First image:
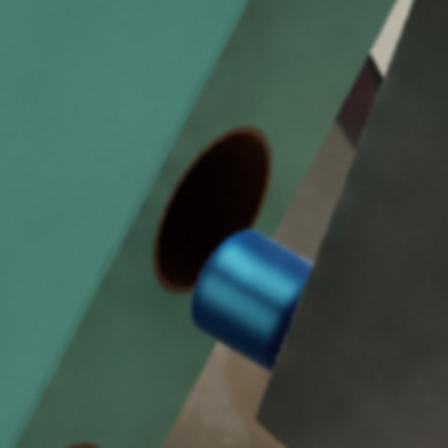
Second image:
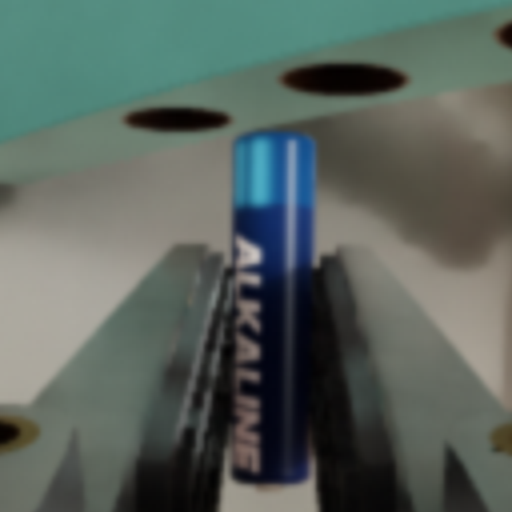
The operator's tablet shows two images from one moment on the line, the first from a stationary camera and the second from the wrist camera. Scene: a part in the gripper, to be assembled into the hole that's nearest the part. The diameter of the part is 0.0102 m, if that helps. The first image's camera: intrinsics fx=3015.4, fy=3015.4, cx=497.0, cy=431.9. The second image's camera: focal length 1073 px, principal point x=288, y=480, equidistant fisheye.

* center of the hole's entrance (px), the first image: x=213, y=210
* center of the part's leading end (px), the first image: x=223, y=277
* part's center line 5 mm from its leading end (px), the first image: x=266, y=303
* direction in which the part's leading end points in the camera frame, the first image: [-0.80, -0.48, 0.36]
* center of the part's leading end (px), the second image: x=274, y=137
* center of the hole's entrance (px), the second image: x=344, y=80
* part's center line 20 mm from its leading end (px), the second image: x=272, y=295
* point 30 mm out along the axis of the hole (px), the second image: x=343, y=309
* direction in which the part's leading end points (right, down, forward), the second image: [0.01, -0.99, -0.12]
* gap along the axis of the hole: 8.4 mm
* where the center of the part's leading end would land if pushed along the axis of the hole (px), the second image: x=275, y=73
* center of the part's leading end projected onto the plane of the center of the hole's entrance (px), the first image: x=151, y=236
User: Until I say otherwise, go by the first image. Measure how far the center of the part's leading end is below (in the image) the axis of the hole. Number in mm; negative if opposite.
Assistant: 4.8
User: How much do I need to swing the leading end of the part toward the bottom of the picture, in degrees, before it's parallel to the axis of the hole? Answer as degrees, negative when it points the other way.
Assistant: 1
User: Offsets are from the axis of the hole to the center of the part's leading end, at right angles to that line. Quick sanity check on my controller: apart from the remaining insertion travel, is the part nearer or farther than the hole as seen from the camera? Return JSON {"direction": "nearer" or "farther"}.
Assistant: {"direction": "nearer"}
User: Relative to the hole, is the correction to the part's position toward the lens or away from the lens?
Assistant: Away from the lens
